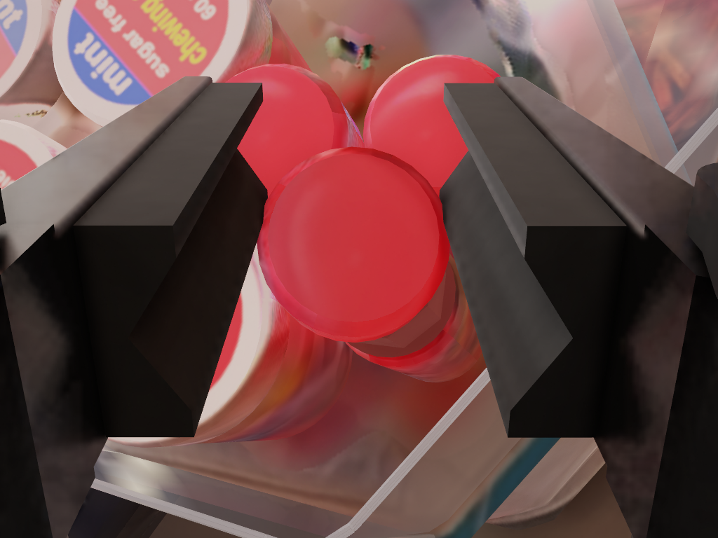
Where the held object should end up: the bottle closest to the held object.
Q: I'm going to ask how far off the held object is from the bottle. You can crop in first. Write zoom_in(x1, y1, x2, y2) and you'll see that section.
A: zoom_in(220, 140, 490, 410)
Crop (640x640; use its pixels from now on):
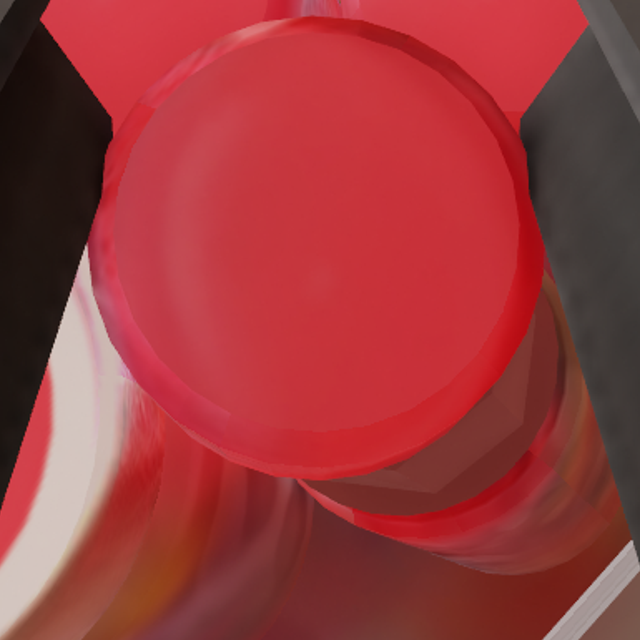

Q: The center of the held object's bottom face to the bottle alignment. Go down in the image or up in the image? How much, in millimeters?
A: 2 mm down

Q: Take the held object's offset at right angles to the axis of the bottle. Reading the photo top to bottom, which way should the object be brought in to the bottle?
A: Toward the bottom

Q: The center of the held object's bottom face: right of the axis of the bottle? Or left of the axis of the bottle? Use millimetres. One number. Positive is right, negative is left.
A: -1

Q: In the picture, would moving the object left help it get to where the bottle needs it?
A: No

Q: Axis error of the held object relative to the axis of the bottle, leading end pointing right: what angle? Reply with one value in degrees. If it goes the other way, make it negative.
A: -14

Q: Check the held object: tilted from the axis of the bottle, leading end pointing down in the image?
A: no
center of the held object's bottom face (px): (316, 278)
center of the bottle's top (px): (355, 318)
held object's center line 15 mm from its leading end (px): (316, 241)
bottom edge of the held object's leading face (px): (316, 480)
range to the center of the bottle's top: 13.8 cm
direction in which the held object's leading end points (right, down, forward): [-0.01, 0.14, 0.99]
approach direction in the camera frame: [0.23, 0.19, 0.95]
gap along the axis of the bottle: 7 mm
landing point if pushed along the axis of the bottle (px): (337, 297)
